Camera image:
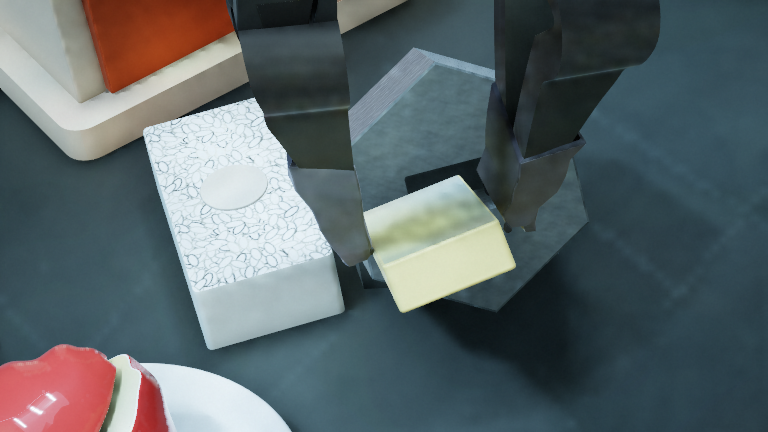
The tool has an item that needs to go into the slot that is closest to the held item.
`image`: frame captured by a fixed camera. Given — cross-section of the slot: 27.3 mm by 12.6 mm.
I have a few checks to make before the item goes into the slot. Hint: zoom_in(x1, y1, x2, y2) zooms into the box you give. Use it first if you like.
zoom_in(240, 0, 650, 410)
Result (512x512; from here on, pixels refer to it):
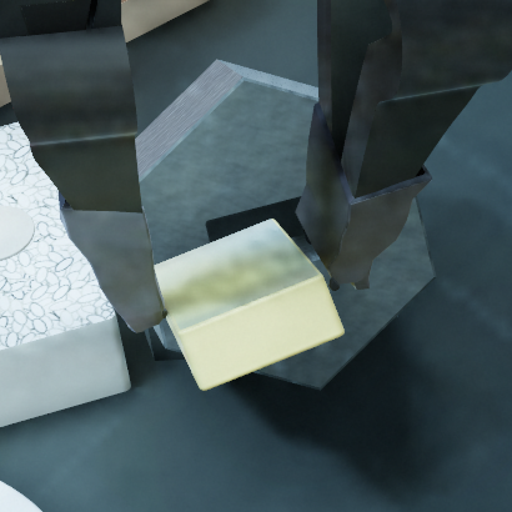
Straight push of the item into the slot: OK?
No. Turn the item 7 deg clockwise, as seen from its tail end. Shift the item 12.9 mm right and 4.8 mm toward the top of the picture. Then push it straight in.
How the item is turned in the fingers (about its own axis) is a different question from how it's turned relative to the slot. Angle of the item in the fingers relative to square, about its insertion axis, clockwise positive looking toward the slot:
-14°
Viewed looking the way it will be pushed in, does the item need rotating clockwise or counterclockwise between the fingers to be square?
clockwise
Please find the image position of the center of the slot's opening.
(282, 235)
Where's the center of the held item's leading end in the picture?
(220, 269)
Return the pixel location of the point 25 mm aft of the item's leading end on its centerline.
(232, 288)
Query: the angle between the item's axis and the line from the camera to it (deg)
9 deg
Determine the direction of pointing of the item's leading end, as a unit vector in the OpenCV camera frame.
[-0.08, -0.14, 0.99]
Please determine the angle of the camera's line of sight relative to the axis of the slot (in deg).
10 deg
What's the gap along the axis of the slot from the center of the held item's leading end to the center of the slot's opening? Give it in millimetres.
Unclear from nearly end-on: roughly 0 to 22 mm. A side view would settle it.
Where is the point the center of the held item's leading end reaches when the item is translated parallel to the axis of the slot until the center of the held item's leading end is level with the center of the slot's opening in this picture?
(214, 261)
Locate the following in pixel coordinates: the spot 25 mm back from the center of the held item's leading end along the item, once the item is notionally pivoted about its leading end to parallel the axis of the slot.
(235, 287)
